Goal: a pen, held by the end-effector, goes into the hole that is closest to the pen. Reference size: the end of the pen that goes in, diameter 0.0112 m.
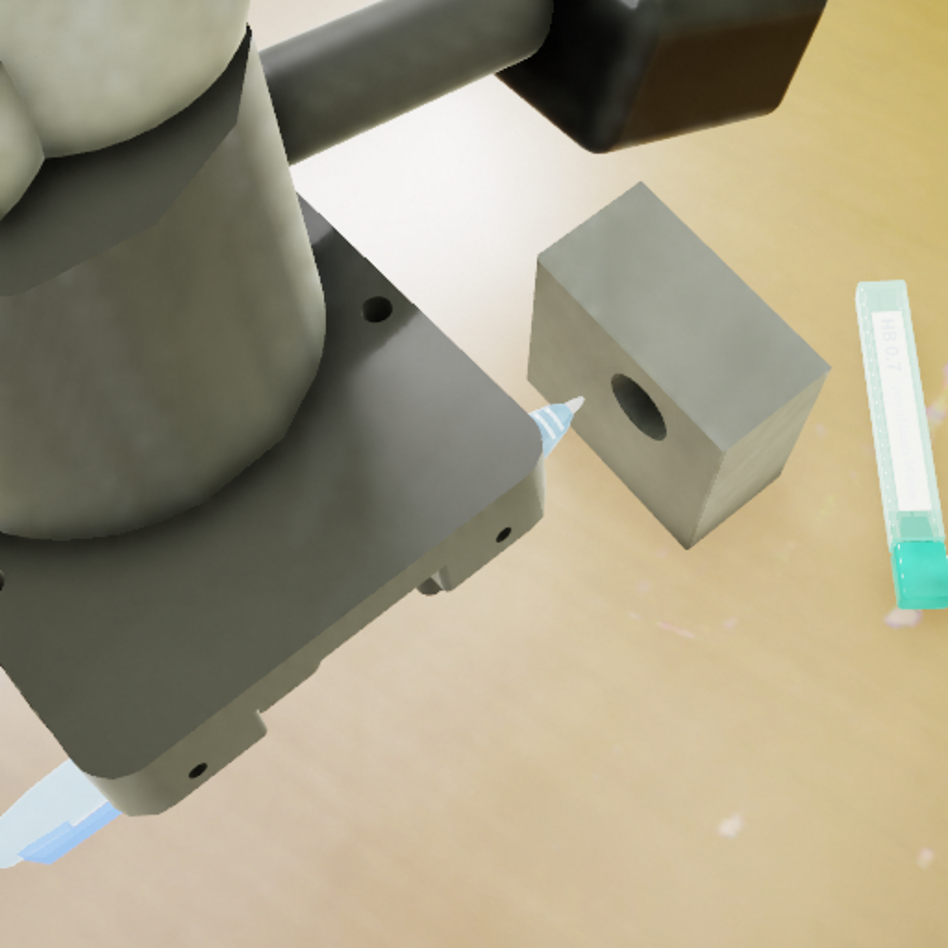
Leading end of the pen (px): (583, 398)
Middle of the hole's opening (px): (638, 407)
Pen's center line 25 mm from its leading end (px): (482, 475)
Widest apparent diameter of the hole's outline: 82 px
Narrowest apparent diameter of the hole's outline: 30 px
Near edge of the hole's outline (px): (651, 398)
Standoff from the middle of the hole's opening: 8.5 mm
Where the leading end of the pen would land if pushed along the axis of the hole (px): (616, 373)
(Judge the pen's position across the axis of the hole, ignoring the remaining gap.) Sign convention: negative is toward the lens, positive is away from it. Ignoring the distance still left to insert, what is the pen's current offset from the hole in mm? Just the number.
-1.7
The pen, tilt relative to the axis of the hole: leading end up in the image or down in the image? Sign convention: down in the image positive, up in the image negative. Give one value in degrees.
-0.5
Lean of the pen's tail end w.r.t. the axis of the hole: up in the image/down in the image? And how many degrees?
Down, 0.5°
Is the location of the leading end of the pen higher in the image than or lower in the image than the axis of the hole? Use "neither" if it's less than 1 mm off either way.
Higher
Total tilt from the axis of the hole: 0.6°
